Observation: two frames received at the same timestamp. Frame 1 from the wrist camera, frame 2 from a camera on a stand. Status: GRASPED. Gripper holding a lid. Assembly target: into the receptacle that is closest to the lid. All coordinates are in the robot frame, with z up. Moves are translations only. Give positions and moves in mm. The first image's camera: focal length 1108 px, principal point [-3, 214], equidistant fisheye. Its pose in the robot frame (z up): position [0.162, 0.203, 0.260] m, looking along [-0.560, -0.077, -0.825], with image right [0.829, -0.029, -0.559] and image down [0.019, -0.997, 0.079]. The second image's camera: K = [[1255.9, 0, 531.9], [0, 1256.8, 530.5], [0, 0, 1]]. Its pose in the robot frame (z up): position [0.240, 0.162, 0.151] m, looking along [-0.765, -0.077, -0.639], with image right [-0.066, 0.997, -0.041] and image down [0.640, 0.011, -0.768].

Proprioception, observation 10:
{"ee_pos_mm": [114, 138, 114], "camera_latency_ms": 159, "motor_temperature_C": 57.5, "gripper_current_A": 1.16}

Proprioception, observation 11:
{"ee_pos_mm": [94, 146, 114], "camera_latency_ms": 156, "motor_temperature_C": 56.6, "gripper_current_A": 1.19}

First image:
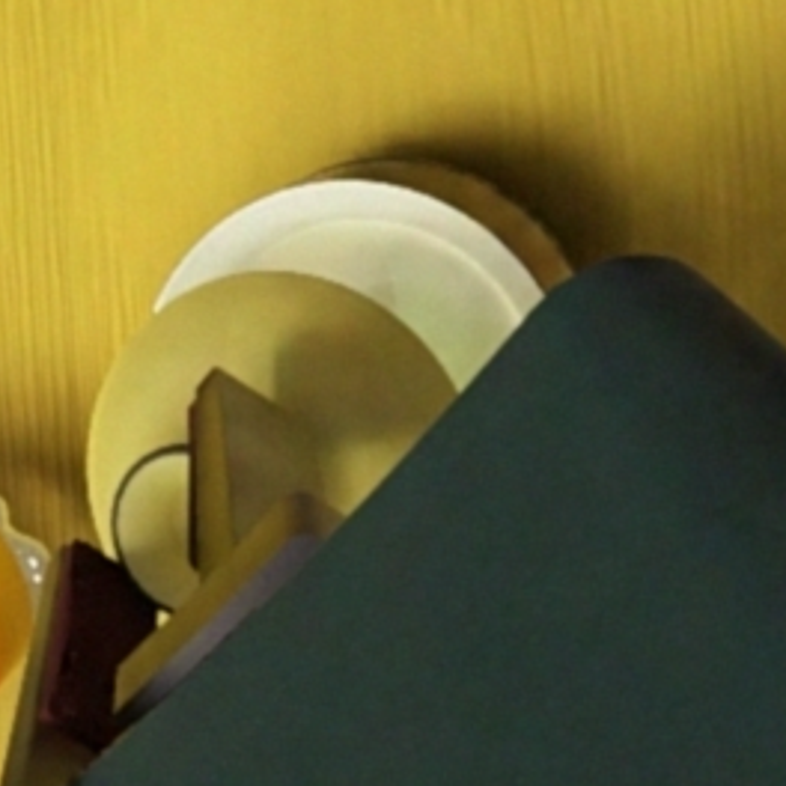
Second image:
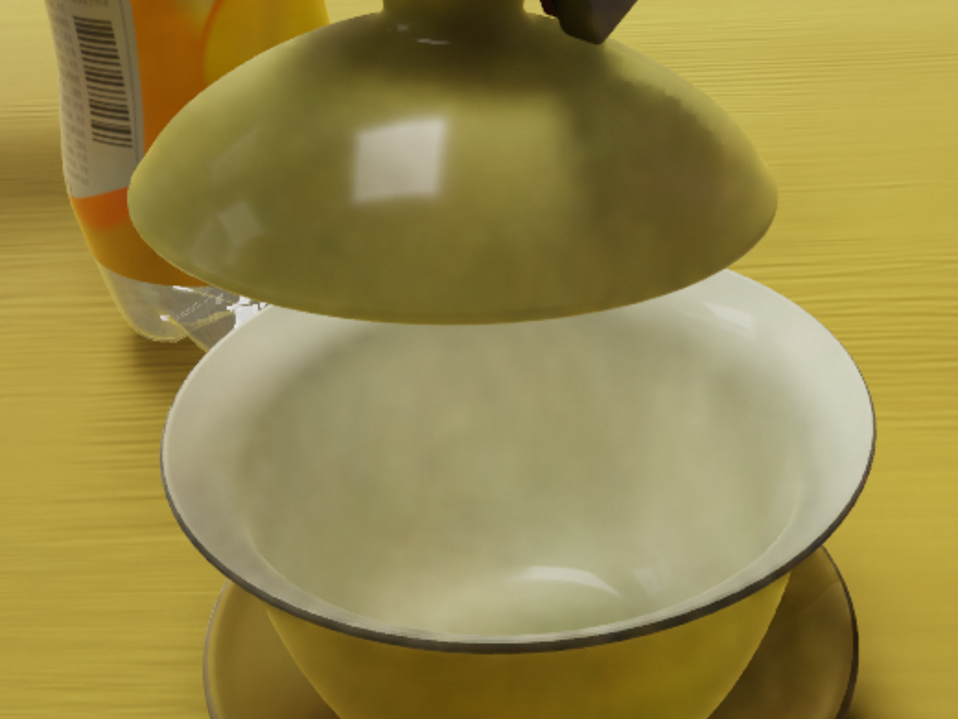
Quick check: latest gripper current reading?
1.19 A
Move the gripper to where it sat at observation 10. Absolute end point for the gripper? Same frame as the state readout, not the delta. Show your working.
Now at [94, 146, 114]
Move by [20, -8, 0]
x: 94 + 20 = 114
y: 146 - 8 = 138
z: 114 + 0 = 114
So: [114, 138, 114]
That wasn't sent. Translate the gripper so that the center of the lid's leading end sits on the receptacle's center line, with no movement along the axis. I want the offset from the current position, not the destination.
[5, 6, 0]
